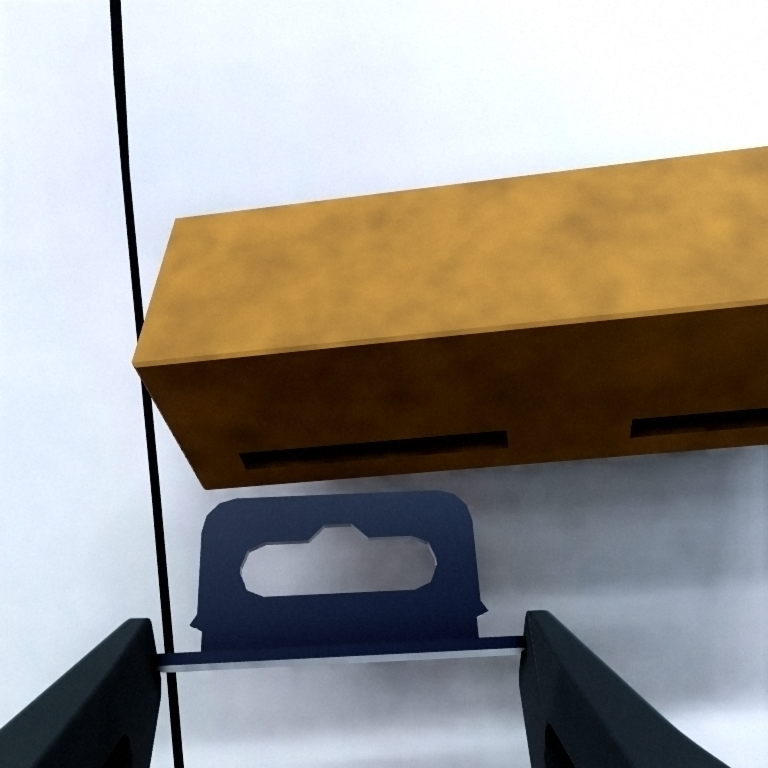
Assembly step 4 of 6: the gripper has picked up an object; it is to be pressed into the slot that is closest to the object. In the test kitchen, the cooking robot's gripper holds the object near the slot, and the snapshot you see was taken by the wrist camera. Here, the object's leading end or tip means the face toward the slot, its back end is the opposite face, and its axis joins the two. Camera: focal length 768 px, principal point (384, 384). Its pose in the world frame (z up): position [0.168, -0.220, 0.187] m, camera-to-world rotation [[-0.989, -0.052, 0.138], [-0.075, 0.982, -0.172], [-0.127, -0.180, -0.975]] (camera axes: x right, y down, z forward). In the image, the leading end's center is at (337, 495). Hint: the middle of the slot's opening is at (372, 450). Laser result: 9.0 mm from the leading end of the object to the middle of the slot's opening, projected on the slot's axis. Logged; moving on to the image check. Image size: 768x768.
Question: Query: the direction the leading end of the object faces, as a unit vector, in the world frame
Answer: [0.16, -0.95, -0.25]
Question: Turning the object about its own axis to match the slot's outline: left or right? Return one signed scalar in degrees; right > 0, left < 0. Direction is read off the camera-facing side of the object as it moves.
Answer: -9.3
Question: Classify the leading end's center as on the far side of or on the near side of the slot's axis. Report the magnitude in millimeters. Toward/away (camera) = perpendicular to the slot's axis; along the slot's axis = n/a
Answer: 0 mm
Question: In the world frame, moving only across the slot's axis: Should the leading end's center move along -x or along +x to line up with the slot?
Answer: -x
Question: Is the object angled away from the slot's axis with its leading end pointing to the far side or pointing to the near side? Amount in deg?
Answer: 15.8° to the near side
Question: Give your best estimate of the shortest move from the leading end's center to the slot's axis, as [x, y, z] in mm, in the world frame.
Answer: [-5.3, -0.2, -1.0]
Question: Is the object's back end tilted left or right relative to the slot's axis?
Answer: Right
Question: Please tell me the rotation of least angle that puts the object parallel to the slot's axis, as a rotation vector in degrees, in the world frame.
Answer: [16, 3, -1]
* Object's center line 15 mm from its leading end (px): (339, 594)
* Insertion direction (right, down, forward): [0.00, -0.75, 0.66]
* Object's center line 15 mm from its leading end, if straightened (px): (332, 584)
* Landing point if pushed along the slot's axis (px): (339, 449)
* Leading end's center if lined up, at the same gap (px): (371, 497)
